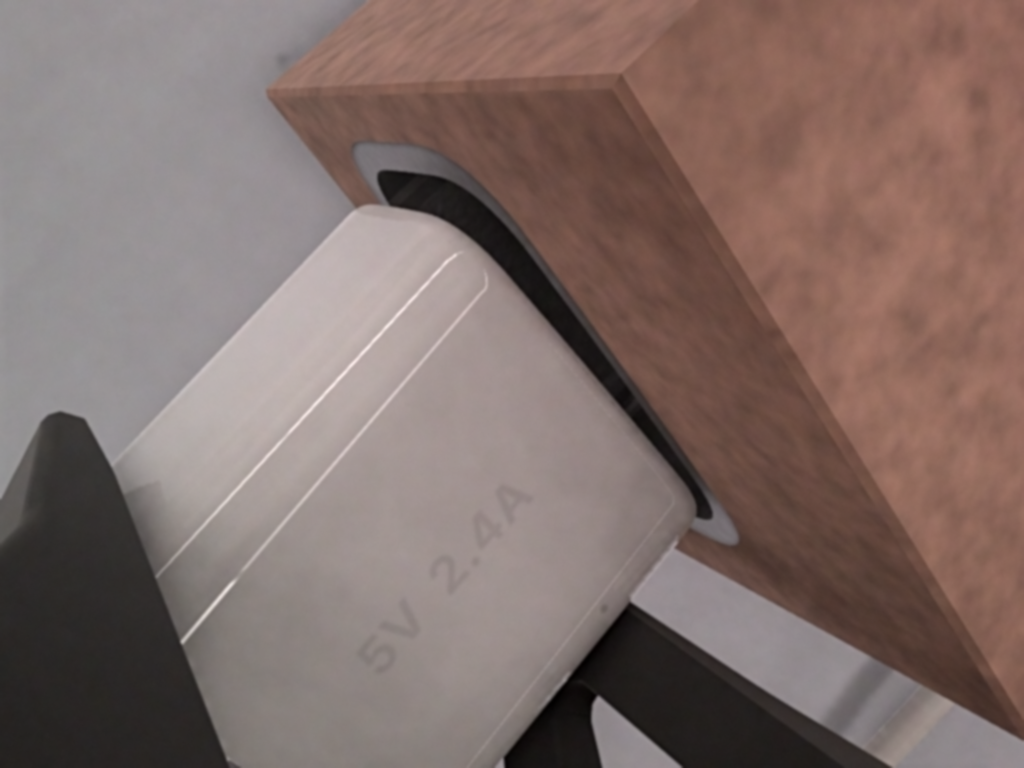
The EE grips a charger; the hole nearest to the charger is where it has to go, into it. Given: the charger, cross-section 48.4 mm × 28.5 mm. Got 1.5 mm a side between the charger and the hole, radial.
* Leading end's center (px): (537, 358)
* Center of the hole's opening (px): (544, 350)
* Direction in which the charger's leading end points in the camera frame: [0.65, -0.74, 0.20]
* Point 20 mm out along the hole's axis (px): (418, 476)
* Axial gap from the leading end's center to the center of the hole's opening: 0.002 m
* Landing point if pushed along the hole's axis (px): (549, 345)
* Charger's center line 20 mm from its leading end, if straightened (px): (406, 487)

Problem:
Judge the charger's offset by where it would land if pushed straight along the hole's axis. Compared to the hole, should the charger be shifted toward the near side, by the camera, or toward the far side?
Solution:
Toward the far side, 3 mm.

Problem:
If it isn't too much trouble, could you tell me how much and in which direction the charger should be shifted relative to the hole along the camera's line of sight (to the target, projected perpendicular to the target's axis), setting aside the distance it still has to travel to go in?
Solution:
3 mm away from the camera

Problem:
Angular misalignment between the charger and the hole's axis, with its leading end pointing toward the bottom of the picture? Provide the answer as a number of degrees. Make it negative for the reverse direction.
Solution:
-4

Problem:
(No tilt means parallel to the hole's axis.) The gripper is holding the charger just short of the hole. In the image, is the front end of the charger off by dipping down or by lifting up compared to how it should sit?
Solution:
up

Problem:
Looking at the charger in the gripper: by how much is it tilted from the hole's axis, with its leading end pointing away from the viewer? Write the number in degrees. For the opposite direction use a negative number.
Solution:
-1

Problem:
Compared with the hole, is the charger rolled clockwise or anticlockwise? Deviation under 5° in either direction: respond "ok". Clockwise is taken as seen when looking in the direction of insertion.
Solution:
ok
